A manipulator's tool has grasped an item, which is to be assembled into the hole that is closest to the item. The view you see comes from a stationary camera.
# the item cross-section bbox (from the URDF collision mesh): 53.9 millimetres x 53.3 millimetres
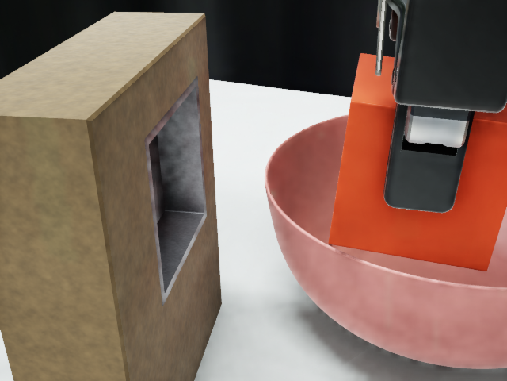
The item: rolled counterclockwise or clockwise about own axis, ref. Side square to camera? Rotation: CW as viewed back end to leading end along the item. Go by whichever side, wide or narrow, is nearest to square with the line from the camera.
Counterclockwise
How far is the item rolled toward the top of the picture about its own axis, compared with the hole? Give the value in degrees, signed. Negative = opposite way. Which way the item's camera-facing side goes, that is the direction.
0
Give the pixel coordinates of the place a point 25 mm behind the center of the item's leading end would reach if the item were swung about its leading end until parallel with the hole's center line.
(415, 147)
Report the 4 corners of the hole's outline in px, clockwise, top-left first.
(196, 85), (204, 213), (164, 293), (148, 144)
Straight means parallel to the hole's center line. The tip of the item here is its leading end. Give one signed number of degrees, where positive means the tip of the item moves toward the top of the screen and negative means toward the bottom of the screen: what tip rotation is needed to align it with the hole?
-6
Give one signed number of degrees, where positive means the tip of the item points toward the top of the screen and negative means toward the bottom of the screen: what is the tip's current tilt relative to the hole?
6
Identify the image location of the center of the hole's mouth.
(181, 184)
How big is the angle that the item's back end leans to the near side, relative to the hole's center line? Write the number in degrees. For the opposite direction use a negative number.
-1
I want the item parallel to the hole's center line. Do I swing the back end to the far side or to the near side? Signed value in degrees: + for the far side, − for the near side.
-1
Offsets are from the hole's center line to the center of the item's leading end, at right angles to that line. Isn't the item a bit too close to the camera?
No
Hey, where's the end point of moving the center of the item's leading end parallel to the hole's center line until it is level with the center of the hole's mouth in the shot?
(196, 136)
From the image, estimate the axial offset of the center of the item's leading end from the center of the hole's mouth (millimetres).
56.0
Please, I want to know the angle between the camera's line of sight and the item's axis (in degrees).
89
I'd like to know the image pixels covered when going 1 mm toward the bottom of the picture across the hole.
2.8
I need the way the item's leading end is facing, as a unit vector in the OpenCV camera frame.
[-0.98, -0.16, 0.14]
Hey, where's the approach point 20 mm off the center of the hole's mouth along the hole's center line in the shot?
(236, 188)
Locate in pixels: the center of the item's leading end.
(344, 144)
